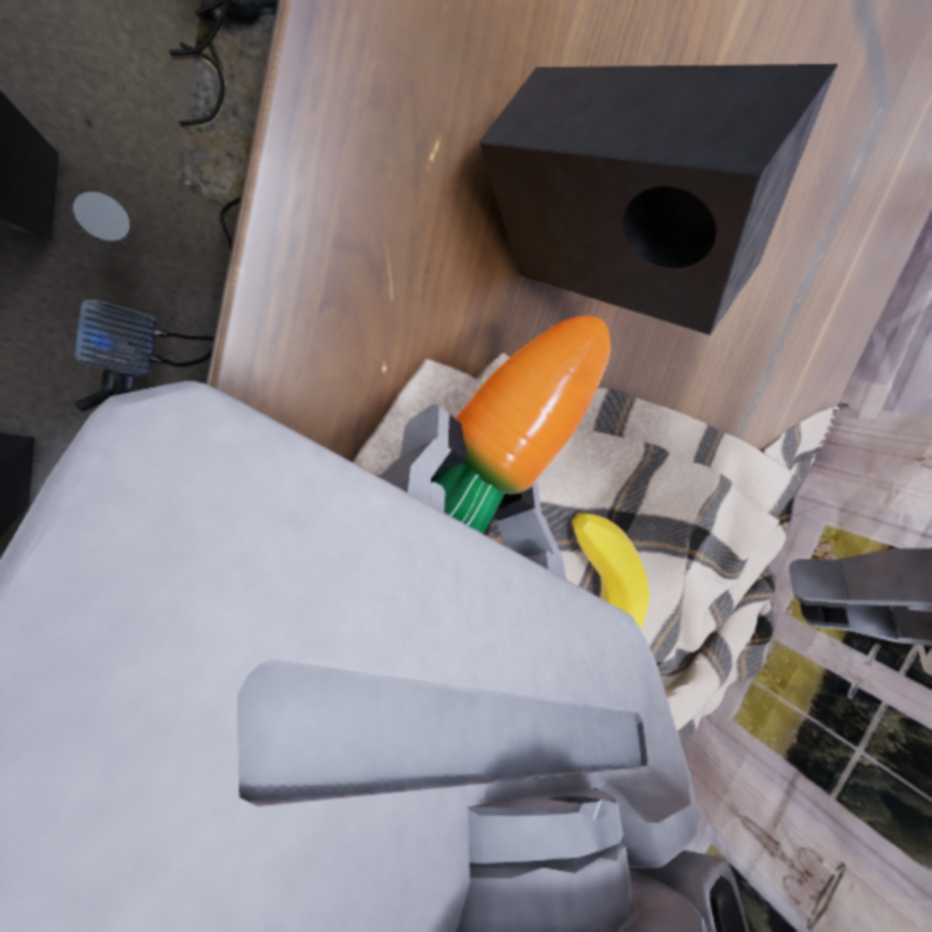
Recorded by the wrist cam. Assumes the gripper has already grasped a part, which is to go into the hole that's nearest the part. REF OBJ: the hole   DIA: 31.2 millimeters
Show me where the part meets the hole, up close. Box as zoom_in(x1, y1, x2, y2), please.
zoom_in(310, 90, 850, 630)
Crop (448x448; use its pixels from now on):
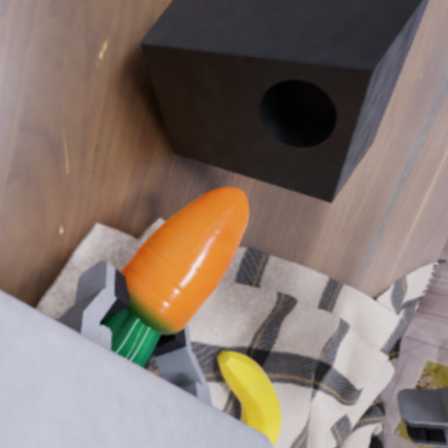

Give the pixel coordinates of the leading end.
(241, 191)

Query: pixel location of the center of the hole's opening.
(295, 116)

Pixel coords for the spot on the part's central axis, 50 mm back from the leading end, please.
(168, 279)

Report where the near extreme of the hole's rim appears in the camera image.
(317, 85)

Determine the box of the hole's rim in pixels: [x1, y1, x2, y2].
[259, 80, 336, 147]

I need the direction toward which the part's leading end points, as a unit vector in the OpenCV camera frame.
[0.63, -0.77, -0.12]

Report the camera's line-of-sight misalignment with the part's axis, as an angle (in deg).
70°

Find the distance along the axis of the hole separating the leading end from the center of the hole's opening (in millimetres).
29.7 mm

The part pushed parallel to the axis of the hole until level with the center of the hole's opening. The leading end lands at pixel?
(278, 139)

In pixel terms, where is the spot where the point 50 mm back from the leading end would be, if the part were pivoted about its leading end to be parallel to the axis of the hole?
(176, 281)

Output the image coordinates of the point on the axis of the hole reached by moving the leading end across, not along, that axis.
(254, 174)

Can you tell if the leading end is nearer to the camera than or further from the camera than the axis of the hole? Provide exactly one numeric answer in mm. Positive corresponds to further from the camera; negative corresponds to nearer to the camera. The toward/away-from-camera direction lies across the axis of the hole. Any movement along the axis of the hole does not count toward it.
14.9

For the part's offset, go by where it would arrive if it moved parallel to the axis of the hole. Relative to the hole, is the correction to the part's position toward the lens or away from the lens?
Toward the lens

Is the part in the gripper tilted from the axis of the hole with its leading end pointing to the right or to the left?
Right

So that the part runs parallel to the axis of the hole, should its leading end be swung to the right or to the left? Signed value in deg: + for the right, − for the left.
-4

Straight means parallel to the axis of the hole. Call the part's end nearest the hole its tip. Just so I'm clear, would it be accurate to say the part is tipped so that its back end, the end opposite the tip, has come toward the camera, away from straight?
No

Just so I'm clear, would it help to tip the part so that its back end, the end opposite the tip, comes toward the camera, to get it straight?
Yes

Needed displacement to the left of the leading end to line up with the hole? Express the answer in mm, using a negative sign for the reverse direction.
-0.4
